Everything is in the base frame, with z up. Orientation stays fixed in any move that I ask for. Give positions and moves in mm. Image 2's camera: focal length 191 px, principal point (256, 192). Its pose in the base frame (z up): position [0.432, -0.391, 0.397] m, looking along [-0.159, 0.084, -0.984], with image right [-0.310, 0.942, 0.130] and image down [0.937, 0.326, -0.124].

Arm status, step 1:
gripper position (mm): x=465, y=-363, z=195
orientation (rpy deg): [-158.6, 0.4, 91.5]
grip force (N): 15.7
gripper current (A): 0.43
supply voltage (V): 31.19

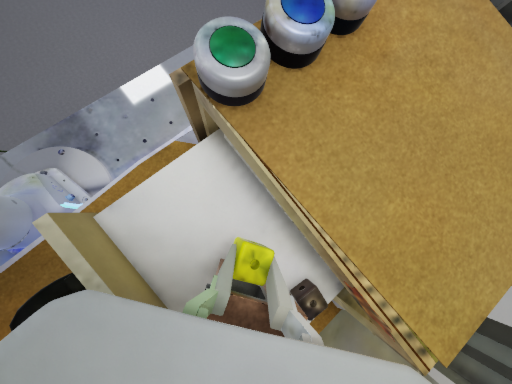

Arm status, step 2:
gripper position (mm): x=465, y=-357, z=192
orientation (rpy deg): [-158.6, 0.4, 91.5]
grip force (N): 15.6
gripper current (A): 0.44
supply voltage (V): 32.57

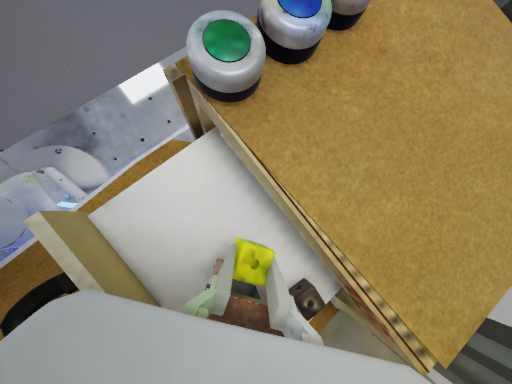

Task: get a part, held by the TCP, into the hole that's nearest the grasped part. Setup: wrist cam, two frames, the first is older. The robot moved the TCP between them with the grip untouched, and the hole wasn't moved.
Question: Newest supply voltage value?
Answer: 32.57 V
